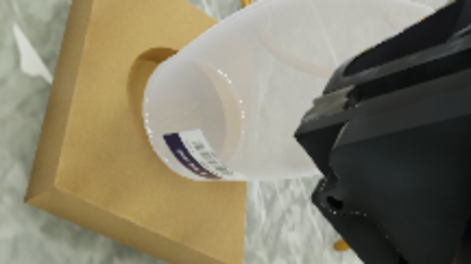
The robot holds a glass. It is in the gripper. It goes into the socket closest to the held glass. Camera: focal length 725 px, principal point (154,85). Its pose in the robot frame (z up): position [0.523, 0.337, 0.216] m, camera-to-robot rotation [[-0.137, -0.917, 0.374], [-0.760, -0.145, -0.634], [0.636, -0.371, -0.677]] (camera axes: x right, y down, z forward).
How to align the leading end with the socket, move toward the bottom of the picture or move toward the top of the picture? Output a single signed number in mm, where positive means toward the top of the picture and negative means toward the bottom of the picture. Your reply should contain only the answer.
6.3
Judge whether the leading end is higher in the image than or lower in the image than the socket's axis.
lower
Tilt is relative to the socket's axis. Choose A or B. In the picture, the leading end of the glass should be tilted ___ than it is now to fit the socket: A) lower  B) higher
A
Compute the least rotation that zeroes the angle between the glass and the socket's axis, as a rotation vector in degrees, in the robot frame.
[7, 9, 0]
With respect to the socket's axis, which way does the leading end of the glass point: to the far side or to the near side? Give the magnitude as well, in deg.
10 degrees to the far side
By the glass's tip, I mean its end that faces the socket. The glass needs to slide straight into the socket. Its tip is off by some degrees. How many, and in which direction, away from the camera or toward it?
10 degrees, away from the camera.
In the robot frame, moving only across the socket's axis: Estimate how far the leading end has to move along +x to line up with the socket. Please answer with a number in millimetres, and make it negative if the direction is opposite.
10.6
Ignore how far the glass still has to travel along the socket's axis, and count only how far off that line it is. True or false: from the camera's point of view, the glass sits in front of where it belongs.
True
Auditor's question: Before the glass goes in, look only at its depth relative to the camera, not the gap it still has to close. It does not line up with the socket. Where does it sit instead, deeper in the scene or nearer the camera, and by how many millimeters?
Nearer the camera, 11.1 mm
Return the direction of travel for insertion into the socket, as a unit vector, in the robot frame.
[0.00, 0.00, -1.00]
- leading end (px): (195,116)
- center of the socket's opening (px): (179,107)
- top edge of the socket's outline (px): (148,49)
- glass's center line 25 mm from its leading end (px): (237,102)
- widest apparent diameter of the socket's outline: 131 px
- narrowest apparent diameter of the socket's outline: 88 px
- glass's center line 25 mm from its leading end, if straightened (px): (242,92)
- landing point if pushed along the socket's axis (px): (169,129)
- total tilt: 11 degrees
